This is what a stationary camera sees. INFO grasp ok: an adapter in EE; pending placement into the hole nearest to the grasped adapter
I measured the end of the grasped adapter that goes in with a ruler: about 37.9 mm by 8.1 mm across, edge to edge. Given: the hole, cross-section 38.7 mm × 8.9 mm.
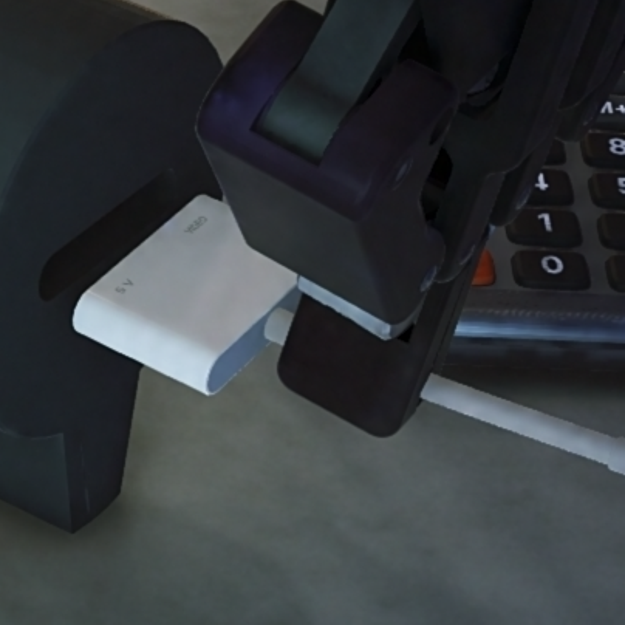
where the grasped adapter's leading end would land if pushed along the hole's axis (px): (107, 246)

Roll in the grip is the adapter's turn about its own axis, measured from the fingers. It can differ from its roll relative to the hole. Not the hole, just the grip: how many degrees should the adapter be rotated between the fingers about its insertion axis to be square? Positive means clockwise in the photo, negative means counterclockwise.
3°

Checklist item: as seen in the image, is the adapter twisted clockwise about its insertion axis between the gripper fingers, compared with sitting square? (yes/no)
No

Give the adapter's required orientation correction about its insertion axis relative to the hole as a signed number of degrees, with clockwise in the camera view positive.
4°

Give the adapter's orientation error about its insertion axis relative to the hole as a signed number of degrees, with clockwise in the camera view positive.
-4°
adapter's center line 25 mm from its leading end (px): (268, 320)

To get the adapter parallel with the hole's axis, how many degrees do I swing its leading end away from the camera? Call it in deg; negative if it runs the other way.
1

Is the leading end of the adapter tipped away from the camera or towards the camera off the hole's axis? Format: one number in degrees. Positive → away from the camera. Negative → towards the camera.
-1
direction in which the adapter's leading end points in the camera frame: [-0.81, -0.38, 0.45]
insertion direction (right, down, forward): [-0.82, -0.35, 0.46]
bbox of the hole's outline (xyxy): [38, 169, 176, 300]
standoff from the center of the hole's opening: 6.9 mm

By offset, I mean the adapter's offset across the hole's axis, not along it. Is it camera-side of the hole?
No.
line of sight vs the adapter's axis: 64°
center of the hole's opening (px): (109, 233)

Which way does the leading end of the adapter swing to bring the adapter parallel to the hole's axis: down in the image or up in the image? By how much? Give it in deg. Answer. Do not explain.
2° down

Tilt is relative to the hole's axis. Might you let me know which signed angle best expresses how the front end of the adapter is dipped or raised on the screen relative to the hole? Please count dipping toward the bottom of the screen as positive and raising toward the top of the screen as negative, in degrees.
-2°
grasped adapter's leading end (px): (141, 261)
